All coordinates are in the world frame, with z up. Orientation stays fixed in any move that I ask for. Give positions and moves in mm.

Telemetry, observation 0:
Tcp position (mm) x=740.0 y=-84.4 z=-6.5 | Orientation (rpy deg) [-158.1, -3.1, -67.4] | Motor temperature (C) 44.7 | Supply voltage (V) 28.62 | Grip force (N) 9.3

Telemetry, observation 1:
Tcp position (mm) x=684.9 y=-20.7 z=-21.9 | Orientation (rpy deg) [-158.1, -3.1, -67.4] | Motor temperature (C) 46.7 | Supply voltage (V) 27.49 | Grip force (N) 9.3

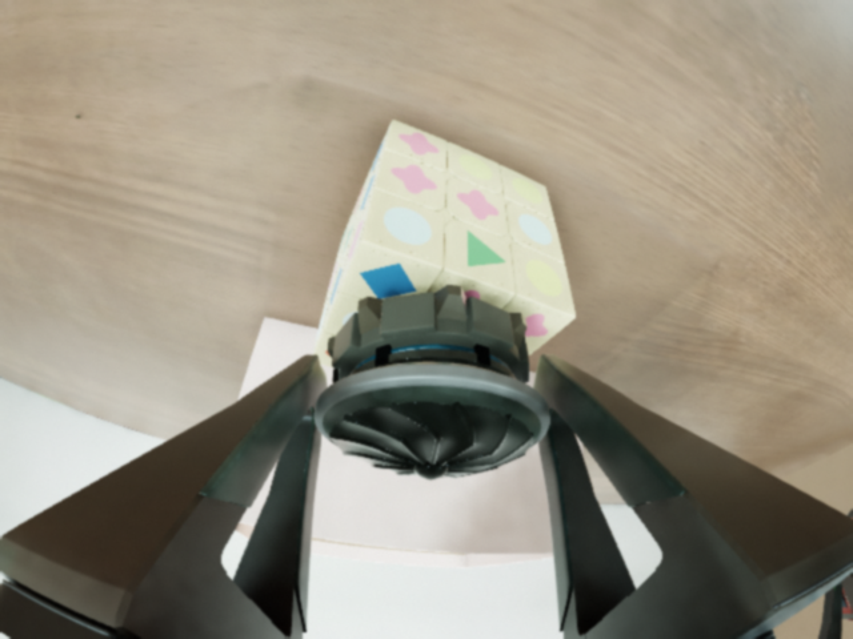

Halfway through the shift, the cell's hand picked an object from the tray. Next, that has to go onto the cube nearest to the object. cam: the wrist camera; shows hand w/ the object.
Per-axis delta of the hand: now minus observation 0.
x=-55.1 y=63.7 z=-15.4

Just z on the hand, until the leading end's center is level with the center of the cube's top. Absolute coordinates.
x=684.9 y=-20.7 z=-27.7

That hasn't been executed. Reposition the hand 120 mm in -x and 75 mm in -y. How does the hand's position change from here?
x=-120.0 y=-75.0 z=0.0
